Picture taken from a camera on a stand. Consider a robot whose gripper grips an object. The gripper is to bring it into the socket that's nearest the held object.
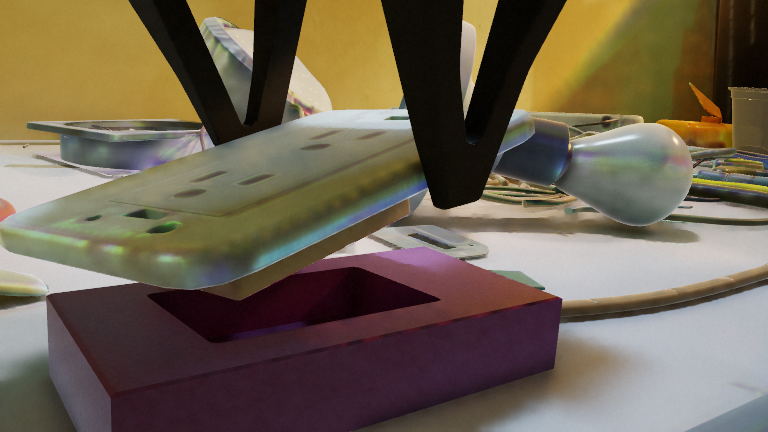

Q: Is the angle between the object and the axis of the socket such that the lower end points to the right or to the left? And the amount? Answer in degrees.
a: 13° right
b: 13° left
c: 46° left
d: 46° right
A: a
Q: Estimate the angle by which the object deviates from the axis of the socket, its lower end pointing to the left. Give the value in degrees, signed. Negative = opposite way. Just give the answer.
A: -13
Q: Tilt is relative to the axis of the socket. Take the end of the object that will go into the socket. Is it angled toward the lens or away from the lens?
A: Away from the lens
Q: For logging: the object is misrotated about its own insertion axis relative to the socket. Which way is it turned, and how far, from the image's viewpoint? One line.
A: counterclockwise 11 degrees
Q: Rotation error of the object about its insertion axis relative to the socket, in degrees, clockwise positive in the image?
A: -11
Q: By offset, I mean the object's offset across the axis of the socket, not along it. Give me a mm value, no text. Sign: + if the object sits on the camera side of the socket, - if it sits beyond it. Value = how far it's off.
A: -13
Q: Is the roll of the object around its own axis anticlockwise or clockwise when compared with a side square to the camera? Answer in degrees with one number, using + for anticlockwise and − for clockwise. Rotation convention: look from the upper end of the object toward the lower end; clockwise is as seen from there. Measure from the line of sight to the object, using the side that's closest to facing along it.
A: 35
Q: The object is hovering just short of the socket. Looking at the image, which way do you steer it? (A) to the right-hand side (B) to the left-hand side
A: A
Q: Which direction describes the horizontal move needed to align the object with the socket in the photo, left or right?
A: Right
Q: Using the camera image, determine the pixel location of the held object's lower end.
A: [291, 246]
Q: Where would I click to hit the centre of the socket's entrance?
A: [298, 297]
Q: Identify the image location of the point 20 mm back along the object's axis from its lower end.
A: [276, 175]
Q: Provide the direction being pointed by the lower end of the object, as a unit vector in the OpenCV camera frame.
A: [0.15, 0.93, 0.33]
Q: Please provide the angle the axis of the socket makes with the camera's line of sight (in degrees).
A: 71°
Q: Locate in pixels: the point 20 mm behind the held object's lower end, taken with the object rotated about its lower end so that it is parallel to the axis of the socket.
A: [294, 172]
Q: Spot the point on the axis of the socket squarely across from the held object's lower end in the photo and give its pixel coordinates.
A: [299, 260]
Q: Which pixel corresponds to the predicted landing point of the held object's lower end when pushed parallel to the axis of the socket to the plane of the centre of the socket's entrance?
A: [290, 281]
